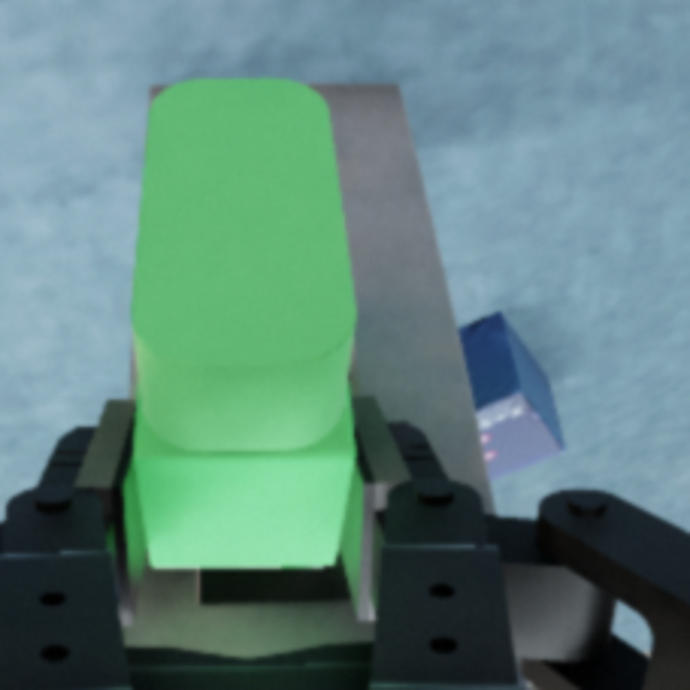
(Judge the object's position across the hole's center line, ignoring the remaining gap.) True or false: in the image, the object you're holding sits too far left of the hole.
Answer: True
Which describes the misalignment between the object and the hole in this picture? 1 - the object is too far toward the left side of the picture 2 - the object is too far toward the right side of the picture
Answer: 1
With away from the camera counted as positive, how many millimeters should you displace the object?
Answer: -3.0 mm
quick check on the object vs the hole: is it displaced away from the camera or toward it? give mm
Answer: away from the camera, 3.0 mm
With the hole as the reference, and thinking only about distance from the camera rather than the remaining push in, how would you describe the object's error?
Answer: Further from the camera than the target
